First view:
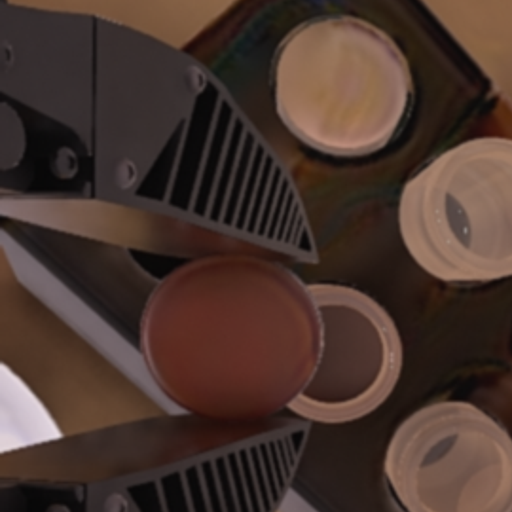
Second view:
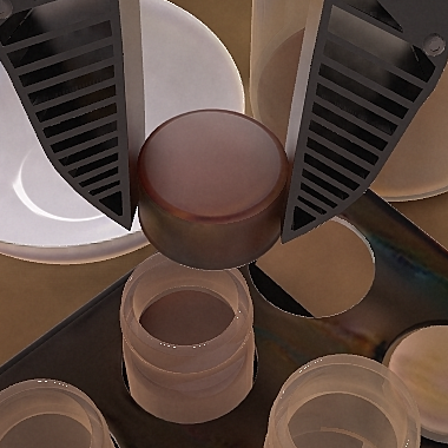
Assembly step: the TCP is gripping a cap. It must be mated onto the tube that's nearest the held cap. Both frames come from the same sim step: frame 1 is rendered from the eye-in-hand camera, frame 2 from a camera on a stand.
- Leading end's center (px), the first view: [238, 334]
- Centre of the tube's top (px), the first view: [334, 357]
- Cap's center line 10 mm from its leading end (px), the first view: [234, 336]
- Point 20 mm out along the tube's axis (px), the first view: [339, 365]
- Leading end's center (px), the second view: [212, 209]
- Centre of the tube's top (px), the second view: [185, 297]
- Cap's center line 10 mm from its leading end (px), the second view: [213, 179]
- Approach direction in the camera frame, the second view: [-0.03, 0.53, 0.85]
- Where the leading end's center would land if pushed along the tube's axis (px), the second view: [213, 227]
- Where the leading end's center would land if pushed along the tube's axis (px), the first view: [240, 333]

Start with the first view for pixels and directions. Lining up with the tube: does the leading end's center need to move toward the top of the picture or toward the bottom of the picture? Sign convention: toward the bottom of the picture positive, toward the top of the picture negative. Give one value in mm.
+5

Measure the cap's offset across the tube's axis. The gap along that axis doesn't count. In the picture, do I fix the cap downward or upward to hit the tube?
Fix it downward in the picture.

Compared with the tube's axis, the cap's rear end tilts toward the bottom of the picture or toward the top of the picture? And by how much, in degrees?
1 degree up
